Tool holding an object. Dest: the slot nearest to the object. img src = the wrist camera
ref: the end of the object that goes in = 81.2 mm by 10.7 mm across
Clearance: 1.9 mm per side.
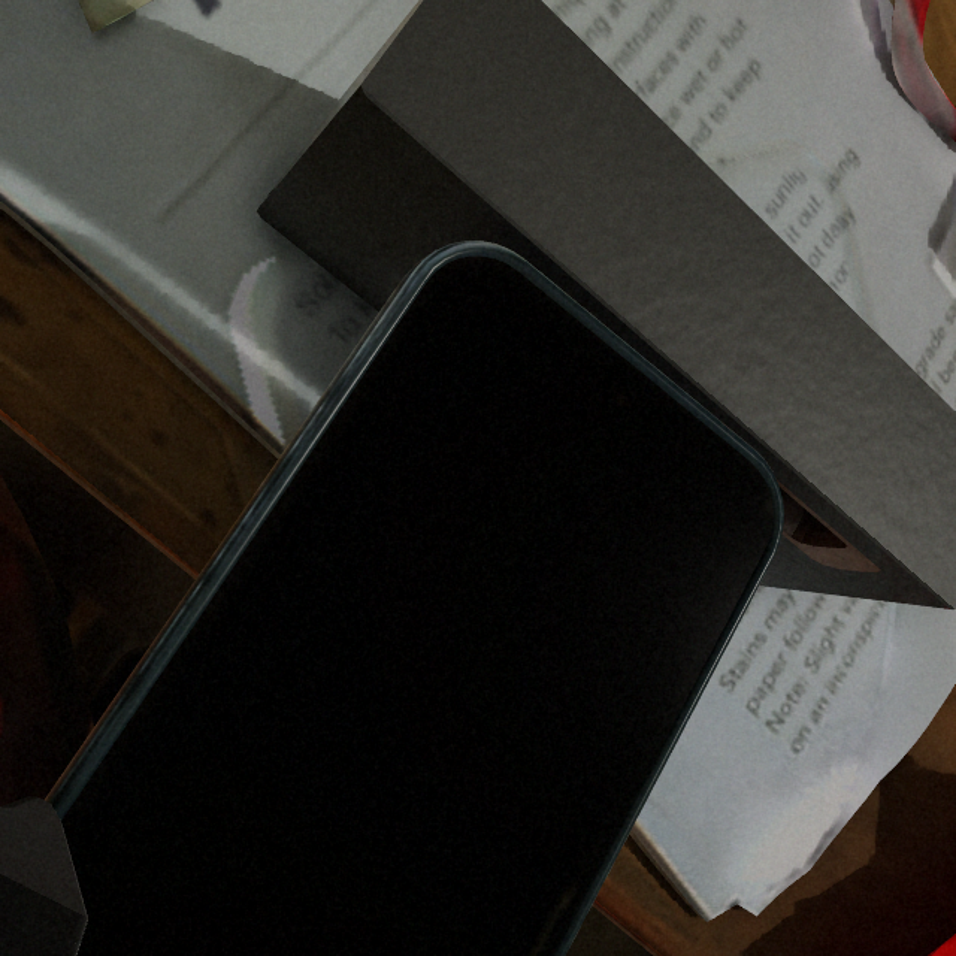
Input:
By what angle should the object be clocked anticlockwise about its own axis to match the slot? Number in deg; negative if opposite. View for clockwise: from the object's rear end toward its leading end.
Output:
-3.2

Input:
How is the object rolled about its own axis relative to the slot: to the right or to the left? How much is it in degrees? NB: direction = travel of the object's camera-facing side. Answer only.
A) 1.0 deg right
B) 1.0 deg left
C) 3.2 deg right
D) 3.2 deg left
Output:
D

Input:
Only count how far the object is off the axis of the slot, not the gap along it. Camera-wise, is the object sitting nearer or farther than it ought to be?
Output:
nearer

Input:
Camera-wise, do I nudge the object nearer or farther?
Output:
farther

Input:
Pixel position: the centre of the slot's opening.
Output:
[685, 428]

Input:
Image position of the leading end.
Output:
[633, 360]

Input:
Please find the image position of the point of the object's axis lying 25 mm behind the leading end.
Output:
[562, 479]

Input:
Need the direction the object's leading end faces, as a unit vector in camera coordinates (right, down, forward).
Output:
[0.51, -0.82, 0.24]

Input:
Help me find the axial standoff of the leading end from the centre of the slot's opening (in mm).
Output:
3 mm

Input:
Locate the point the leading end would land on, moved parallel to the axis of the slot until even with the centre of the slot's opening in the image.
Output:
[642, 345]

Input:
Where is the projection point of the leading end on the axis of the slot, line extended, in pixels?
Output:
[678, 441]

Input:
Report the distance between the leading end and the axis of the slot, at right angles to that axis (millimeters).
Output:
27 mm
